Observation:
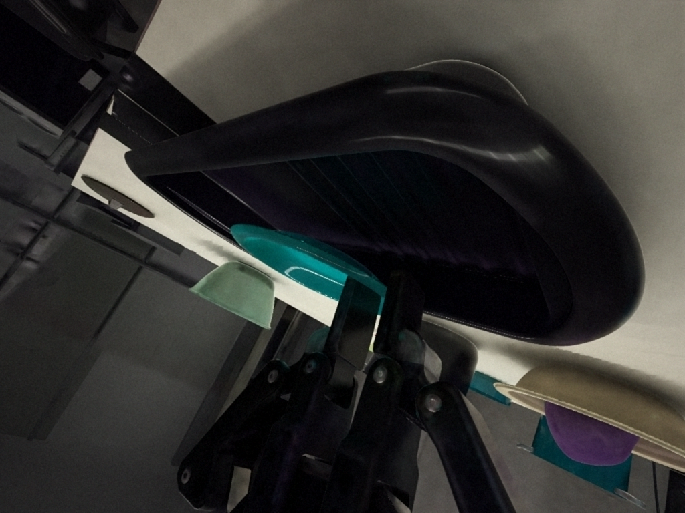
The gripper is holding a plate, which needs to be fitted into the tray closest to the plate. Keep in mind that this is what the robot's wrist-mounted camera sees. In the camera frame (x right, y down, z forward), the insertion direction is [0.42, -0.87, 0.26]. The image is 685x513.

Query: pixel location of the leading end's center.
[327, 259]
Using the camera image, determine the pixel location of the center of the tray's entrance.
[310, 248]
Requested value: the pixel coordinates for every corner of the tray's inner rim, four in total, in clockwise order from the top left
[131, 177], [541, 135], [581, 356], [271, 267]
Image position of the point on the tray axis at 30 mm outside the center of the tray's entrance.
[284, 299]
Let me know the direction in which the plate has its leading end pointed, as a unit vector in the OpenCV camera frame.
[0.42, -0.87, 0.27]
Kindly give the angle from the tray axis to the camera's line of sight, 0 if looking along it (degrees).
76
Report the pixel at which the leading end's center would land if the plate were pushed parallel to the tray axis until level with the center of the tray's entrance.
[328, 257]
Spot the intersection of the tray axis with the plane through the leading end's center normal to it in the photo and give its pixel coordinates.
[309, 250]
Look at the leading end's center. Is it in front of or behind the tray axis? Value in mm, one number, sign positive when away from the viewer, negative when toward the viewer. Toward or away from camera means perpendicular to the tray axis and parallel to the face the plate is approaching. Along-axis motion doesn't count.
0.8
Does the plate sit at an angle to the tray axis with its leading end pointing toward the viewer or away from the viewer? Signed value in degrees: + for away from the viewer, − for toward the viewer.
0
